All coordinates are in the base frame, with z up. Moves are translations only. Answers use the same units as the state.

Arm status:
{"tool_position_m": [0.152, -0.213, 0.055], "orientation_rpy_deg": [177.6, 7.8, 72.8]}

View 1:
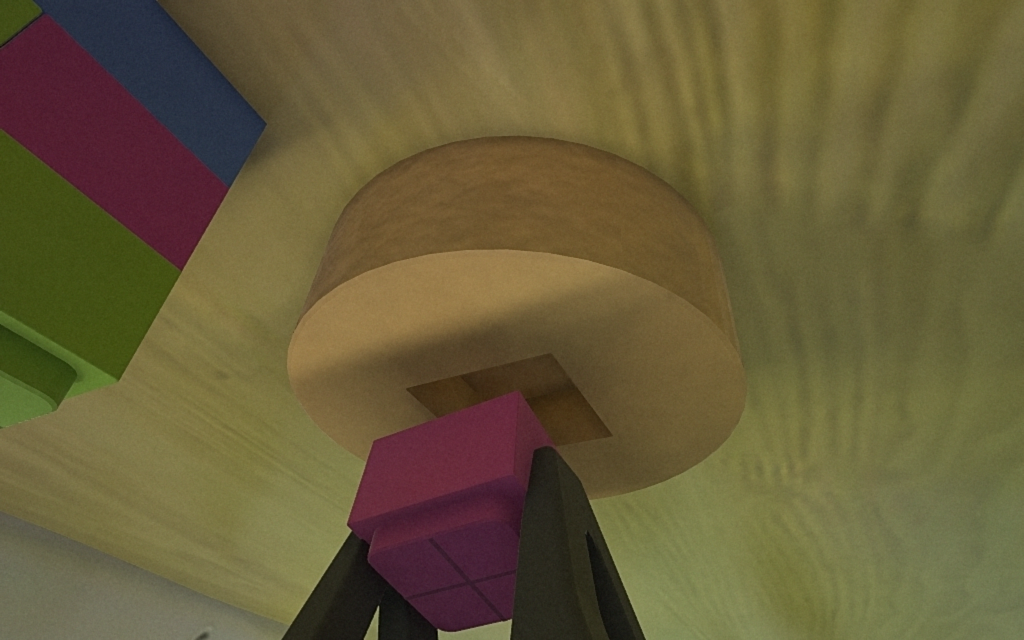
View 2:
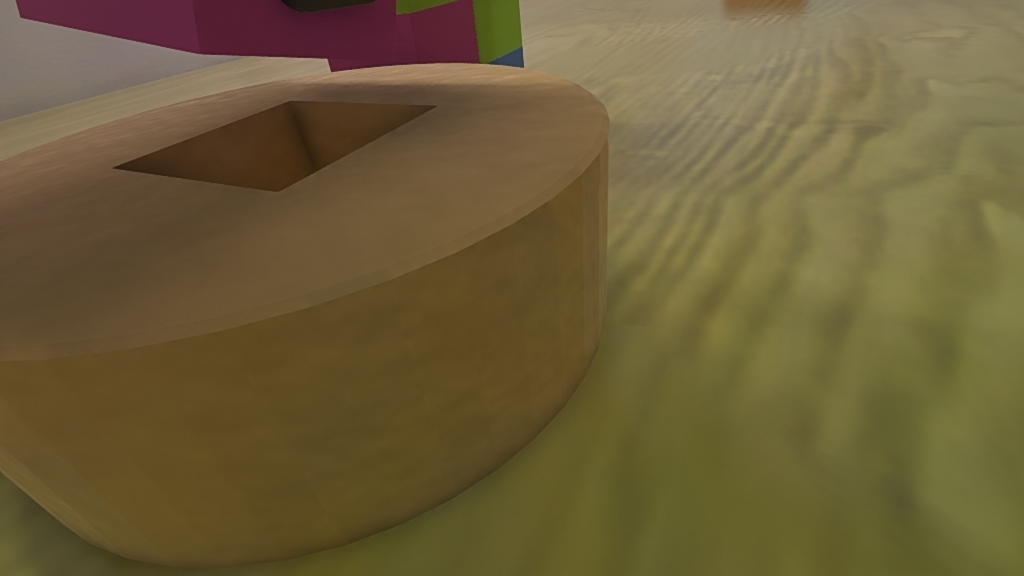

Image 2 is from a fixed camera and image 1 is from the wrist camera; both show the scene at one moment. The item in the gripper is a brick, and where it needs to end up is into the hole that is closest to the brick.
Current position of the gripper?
[0.152, -0.213, 0.055]

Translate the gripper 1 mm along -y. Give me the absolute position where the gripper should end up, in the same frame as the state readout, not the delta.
[0.152, -0.214, 0.055]
